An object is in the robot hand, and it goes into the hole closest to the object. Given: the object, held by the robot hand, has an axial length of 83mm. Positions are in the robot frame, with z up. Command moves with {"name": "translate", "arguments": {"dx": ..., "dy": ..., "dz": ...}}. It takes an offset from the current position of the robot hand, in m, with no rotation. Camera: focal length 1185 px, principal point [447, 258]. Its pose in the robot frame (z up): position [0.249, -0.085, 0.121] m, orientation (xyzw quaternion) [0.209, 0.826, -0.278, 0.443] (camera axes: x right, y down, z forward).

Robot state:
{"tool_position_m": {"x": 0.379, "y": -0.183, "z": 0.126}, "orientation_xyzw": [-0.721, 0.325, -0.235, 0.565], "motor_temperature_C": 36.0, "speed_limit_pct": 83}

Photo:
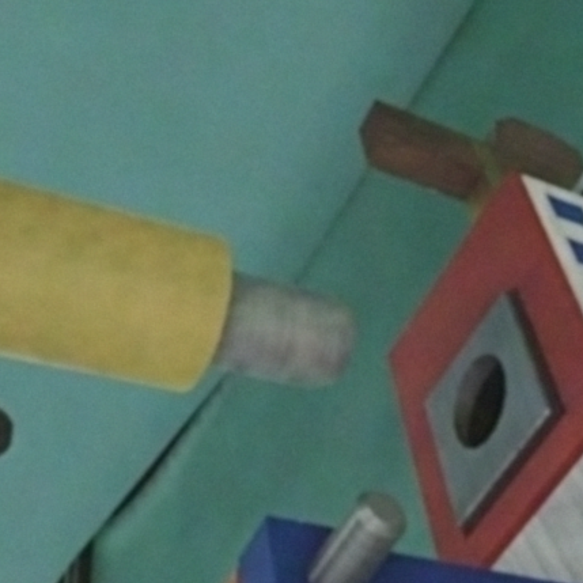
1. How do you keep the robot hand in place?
{"name": "translate", "arguments": {"dx": 0.000, "dy": 0.000, "dz": 0.000}}

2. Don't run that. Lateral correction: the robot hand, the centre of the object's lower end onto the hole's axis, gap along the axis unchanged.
{"name": "translate", "arguments": {"dx": -0.002, "dy": 0.005, "dz": 0.000}}
